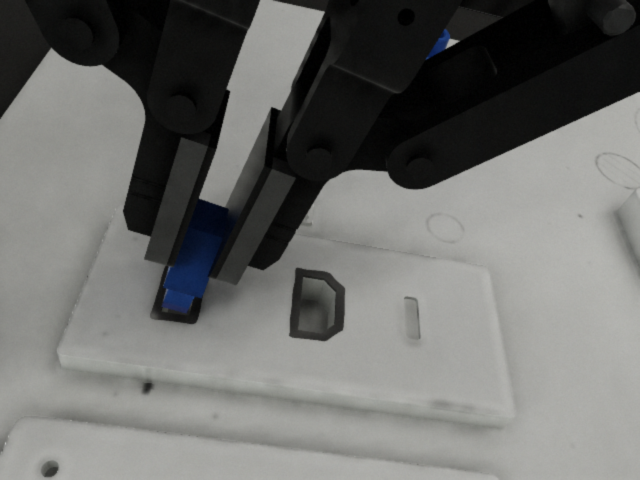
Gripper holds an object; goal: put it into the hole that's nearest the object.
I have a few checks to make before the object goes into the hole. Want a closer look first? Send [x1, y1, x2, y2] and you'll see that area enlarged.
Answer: [90, 180, 260, 350]
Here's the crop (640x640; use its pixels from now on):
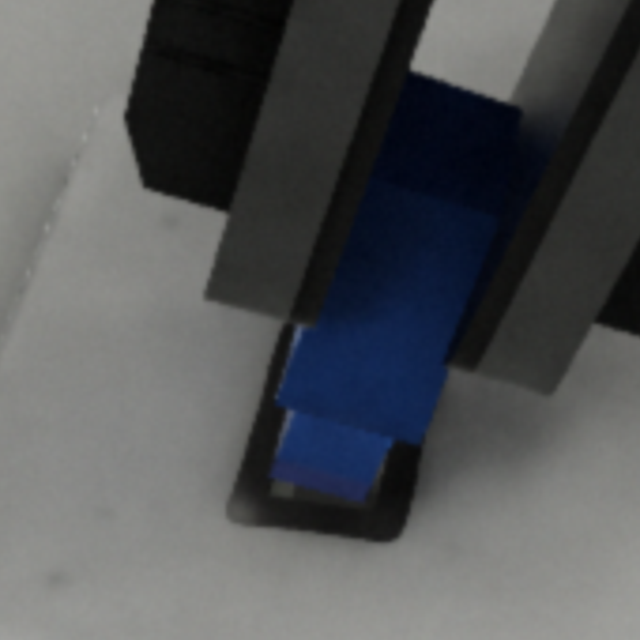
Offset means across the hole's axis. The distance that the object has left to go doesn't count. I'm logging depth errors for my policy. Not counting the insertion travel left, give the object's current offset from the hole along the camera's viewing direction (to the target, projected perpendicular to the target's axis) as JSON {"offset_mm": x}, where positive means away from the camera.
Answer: {"offset_mm": -2.0}
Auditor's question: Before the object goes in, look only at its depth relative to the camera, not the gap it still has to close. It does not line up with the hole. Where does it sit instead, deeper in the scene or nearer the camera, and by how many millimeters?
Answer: Nearer the camera, 2.0 mm
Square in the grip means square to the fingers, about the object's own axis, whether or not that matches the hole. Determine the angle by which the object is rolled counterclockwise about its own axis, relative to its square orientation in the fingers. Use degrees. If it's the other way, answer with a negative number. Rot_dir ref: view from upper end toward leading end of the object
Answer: 0
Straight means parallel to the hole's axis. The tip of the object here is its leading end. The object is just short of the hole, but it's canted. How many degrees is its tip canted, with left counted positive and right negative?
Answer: +13°
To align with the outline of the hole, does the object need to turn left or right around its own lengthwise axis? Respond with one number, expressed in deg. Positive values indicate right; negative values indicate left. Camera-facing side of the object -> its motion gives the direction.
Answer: -1
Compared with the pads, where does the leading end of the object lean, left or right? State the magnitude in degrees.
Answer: 0°
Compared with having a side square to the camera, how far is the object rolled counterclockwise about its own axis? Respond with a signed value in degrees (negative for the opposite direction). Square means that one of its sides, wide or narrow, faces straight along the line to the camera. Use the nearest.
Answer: 7
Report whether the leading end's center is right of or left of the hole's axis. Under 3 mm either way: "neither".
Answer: neither
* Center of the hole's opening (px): [350, 390]
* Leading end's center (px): [344, 381]
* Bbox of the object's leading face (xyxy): [268, 269, 412, 503]
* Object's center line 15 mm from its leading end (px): [398, 251]
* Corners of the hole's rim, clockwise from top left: [328, 278], [428, 294], [374, 512], [264, 495]
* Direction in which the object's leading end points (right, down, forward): [-0.41, 0.62, 0.67]
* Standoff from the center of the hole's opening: 3.9 mm
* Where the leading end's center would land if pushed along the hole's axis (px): [343, 413]
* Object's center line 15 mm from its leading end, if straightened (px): [345, 246]
